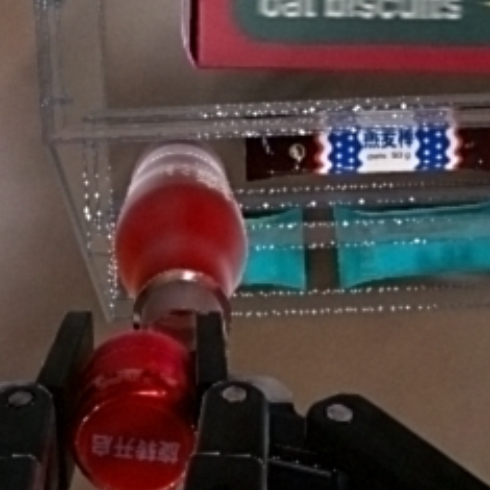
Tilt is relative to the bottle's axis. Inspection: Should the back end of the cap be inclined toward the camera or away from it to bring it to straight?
The back end should be inclined 6° toward the camera.
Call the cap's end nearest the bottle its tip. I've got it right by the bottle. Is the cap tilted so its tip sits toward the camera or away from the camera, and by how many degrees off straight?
Tip toward the camera, 6°
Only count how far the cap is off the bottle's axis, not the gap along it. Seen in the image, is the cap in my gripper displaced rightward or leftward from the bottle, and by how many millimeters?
Leftward, 10.0 mm
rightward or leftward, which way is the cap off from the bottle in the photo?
leftward
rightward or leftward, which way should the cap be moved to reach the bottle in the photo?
rightward
